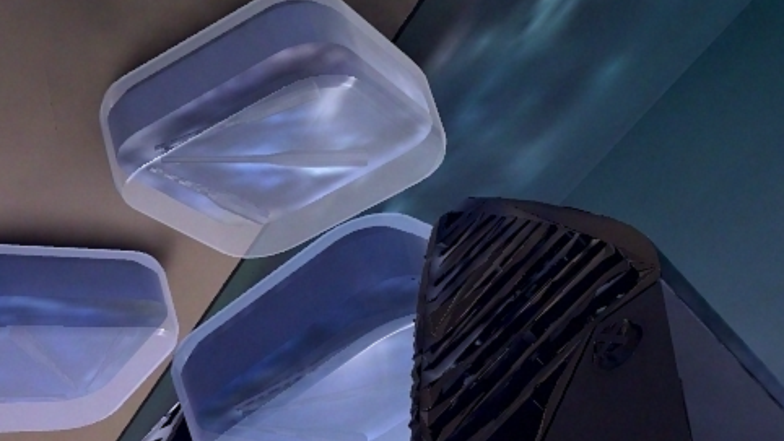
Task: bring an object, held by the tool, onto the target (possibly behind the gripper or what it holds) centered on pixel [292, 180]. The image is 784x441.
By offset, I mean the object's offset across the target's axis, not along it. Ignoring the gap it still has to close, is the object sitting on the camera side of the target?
Yes
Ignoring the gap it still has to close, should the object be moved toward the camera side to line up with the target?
No
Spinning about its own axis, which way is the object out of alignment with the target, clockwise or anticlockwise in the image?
It's out anticlockwise.
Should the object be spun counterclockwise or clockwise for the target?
Clockwise
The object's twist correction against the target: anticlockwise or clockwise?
The twist correction is clockwise.
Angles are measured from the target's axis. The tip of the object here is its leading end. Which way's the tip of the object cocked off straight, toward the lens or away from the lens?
Away
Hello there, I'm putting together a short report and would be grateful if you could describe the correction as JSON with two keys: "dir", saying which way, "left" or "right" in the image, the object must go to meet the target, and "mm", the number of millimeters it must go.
{"dir": "left", "mm": 1.6}
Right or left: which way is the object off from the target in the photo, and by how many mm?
Right, 1.6 mm
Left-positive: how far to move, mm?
1.6 mm
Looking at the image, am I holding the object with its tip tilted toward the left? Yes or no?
Yes
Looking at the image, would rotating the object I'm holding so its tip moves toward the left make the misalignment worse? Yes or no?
Yes
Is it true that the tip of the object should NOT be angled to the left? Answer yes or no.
yes
